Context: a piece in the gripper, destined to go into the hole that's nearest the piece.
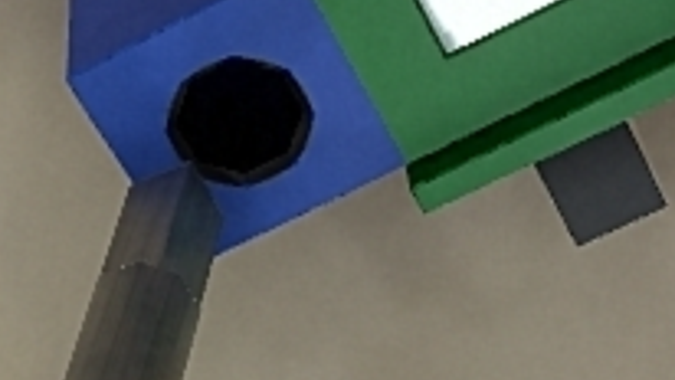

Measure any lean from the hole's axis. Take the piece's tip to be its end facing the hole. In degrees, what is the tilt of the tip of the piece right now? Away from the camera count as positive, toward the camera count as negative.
-3°

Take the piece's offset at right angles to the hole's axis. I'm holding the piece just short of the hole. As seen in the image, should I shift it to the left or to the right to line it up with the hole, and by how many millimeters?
To the right, 7 mm

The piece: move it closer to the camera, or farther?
Closer

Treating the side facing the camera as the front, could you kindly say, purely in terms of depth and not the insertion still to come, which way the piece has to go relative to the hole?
Toward the front

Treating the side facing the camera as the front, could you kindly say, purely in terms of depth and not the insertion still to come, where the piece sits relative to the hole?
Behind it

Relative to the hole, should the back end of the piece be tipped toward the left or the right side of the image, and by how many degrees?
Toward the right side, 11 degrees

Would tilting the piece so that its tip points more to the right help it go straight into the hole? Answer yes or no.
no

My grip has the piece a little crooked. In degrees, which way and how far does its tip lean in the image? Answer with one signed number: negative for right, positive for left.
-11°
